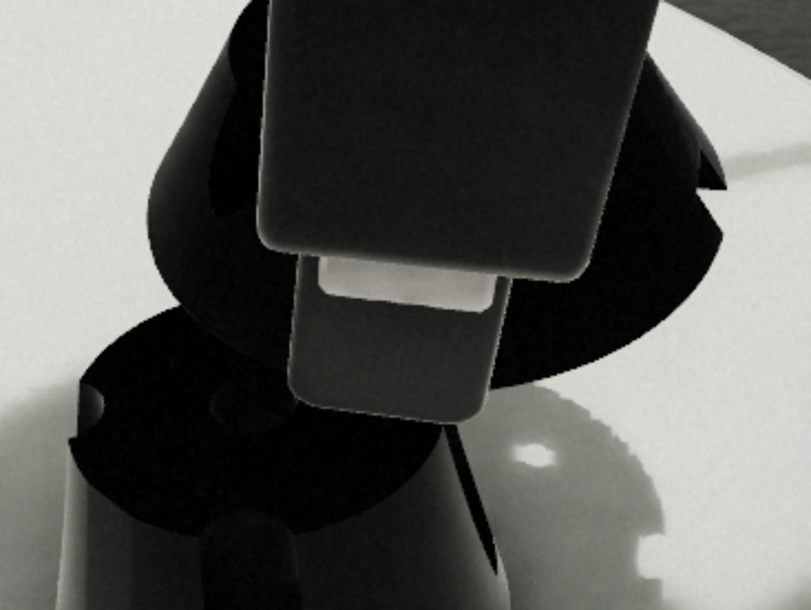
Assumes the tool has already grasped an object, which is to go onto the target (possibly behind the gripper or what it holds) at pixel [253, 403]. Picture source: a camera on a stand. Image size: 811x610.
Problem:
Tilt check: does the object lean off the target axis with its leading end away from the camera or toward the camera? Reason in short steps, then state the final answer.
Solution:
If it were straight, the object would be seen about 56° from end-on
It's seen about 51° from end-on
Its back end leans 56 - 51 = 5° toward the camera, so its leading end points away from the camera
Answer: away
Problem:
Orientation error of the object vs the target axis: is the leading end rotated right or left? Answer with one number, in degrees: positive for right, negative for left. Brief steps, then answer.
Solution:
Leading end at x=426, y=190
10 mm back along its center line: x=424, y=129
If it were straight, that would be at x=423, y=124
The difference has a component of 0.3 px left
At about 8.06 px/mm, that's 0.3 / 8.06 = 0.0 mm
Its back end leans asin(0.0 / 10) = 0° that way
Answer: 0
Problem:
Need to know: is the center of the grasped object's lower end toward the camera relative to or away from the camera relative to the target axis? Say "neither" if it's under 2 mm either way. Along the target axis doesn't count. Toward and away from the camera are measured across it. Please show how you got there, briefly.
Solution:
Leading end at x=426, y=190, target at x=253, y=403
Gap along the axis ≈ 14.9 mm
Pushed straight on, it lands at x=430, y=282
Its miss has a component of 107.9 px away from the camera
Scale that way ≈ 4.8 px/mm
Offset = 107.9 / 4.8 = 22.5 mm
Answer: away
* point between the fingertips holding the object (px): x=398, y=231
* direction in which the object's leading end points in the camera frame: [0.16, 0.75, 0.64]
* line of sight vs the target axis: 49°
